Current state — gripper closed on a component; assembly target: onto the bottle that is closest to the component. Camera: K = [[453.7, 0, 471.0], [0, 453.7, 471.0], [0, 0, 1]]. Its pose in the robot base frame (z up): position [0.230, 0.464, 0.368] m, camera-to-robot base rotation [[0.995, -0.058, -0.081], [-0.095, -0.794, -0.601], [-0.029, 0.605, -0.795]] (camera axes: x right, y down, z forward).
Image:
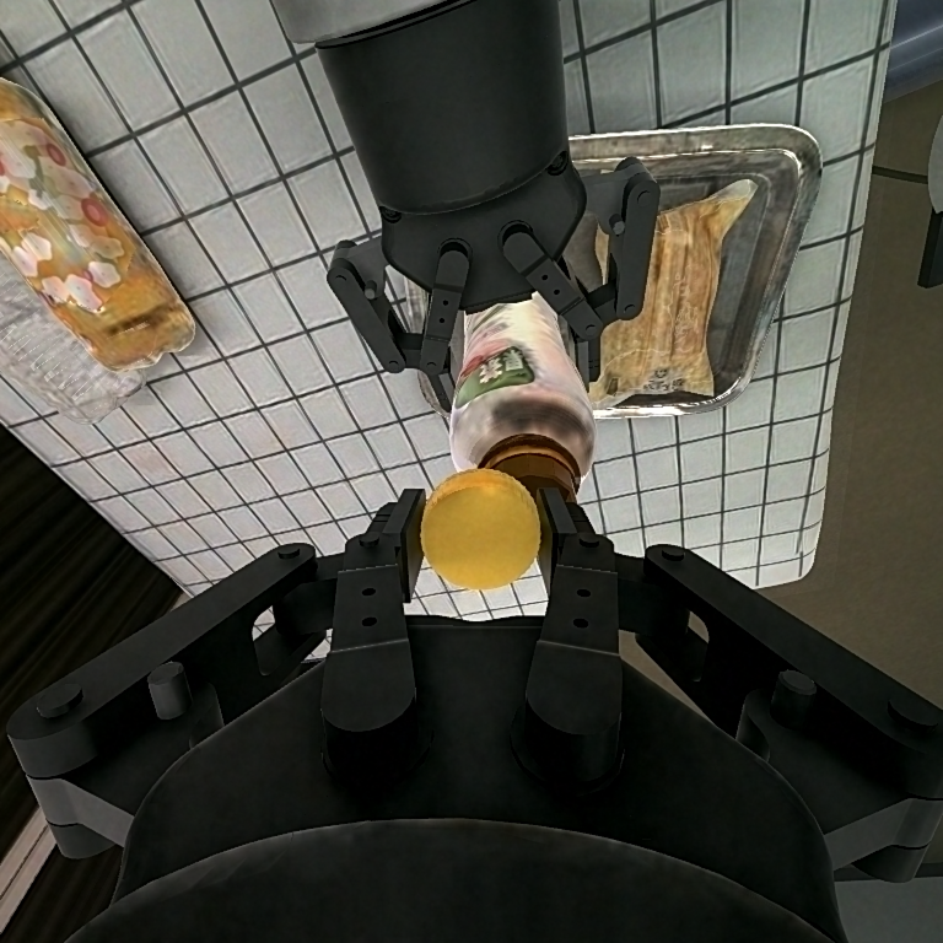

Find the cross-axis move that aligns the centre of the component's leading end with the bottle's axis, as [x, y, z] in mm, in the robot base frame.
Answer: [17.3, -1.5, 0.0]
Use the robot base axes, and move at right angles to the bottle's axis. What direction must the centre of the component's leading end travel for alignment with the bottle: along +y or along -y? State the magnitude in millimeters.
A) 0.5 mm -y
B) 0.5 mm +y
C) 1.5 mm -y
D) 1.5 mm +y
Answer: C
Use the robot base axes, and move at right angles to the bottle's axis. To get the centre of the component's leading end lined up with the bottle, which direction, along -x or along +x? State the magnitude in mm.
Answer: +x, 17.3 mm
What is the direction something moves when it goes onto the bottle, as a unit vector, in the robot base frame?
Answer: [0.00, 0.00, -1.00]
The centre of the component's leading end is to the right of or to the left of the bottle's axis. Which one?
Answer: left
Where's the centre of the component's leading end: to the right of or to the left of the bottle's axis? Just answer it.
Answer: left
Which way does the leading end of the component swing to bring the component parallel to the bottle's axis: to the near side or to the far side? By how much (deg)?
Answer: near side, 17°
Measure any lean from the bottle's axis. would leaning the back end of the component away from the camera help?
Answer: yes
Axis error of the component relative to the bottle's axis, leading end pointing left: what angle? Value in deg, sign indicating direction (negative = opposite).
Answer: 1
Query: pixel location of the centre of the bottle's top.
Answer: [529, 509]
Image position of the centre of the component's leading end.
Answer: [480, 521]
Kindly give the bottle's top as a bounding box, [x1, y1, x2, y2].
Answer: [482, 471, 578, 542]
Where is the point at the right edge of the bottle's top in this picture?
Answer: [578, 507]
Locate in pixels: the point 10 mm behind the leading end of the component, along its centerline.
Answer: [480, 535]
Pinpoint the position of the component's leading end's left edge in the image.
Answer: [423, 524]
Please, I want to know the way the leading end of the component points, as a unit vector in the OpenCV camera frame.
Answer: [0.03, -0.34, 0.94]
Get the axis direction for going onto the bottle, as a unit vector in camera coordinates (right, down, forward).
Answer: [0.03, -0.61, 0.80]
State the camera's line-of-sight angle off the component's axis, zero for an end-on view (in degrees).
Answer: 26°
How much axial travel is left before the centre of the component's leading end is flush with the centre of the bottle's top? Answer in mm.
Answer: 6.7 mm
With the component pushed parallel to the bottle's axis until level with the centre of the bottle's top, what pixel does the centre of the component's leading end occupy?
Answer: [480, 509]
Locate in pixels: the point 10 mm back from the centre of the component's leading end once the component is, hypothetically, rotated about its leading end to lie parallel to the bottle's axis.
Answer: [480, 543]
